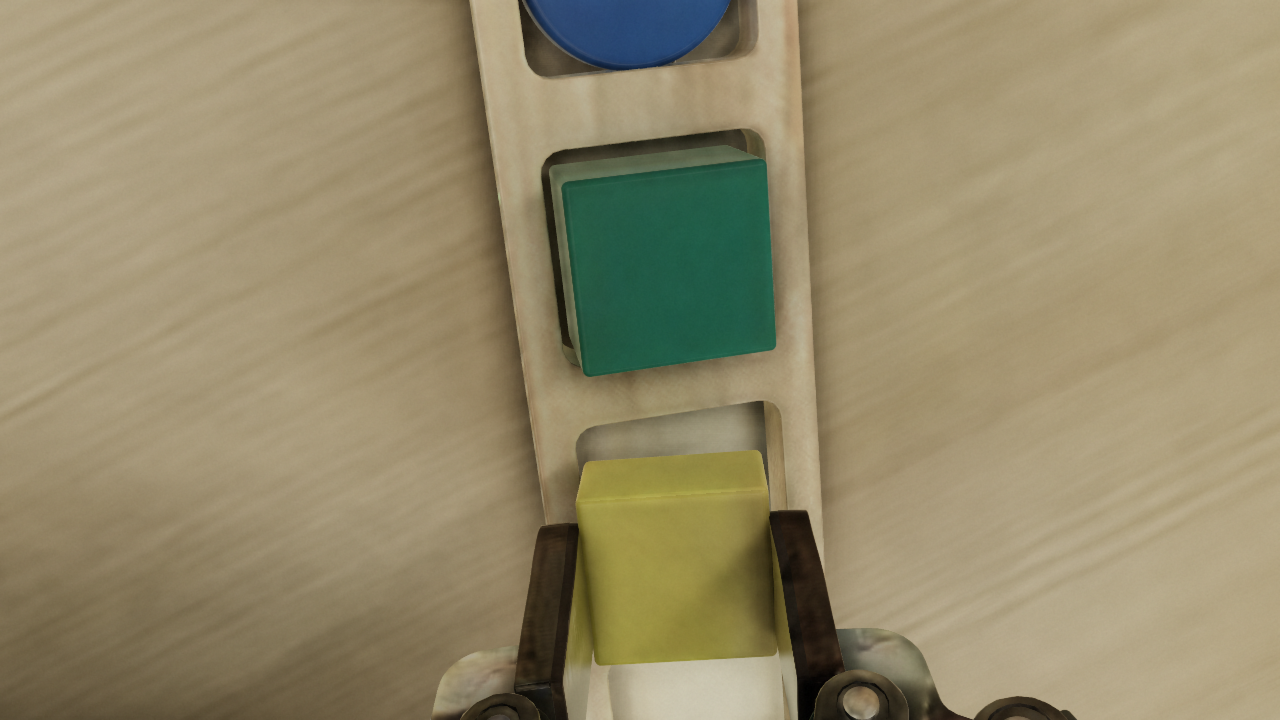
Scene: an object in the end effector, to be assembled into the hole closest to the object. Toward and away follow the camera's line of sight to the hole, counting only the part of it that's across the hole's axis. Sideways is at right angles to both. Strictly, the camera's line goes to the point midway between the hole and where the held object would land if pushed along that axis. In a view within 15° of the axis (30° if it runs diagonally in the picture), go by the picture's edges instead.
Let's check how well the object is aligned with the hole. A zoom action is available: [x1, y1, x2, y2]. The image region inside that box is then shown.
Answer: [480, 240, 940, 700]
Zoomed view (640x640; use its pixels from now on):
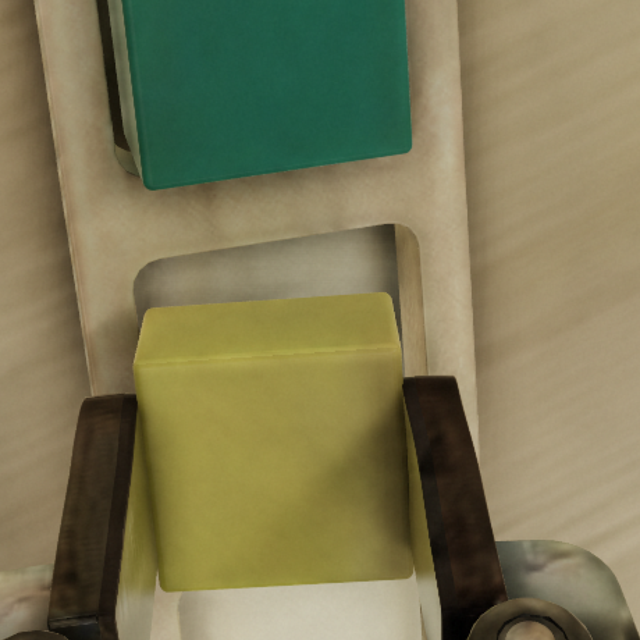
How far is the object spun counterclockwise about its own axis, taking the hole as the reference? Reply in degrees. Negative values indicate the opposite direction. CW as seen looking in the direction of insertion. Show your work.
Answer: Across its leading end, its midline runs from (157, 416) to (397, 401)
Matched to the hole, that would run from (157, 417) to (397, 400)
So it's rolled about 1° clockwise
Answer: -1
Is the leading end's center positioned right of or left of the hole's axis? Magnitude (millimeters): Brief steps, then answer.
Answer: Leading end at (276, 409), hole at (288, 370)
Gap along the axis ≈ 10.2 mm
Pushed straight in, it lands at (261, 375)
Its miss has a component of 26.5 px left
Scale that way ≈ 7.2 px/mm
Offset = 26.5 / 7.2 = 3.7 mm
Answer: left, 3.7 mm
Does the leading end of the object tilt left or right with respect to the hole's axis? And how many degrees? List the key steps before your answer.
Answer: Leading end at (276, 409)
10 mm back along its center line: (276, 446)
If it were straight, that would be at (293, 446)
The difference has a component of 15.5 px left
At about 8.0 px/mm, that's 15.5 / 8.0 = 1.9 mm
Its rear end leans asin(1.9 / 10) = 11° that way, so its leading end points right
Answer: right, 11°
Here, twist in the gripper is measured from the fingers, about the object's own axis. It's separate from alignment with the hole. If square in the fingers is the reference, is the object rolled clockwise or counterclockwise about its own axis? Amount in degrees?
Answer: 0°
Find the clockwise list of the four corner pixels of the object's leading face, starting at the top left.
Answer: (144, 305), (390, 288), (403, 508), (169, 522)
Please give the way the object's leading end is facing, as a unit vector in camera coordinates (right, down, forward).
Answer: [0.04, -0.31, 0.95]
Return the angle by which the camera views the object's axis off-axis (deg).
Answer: 28°
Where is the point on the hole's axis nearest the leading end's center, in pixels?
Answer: (305, 404)
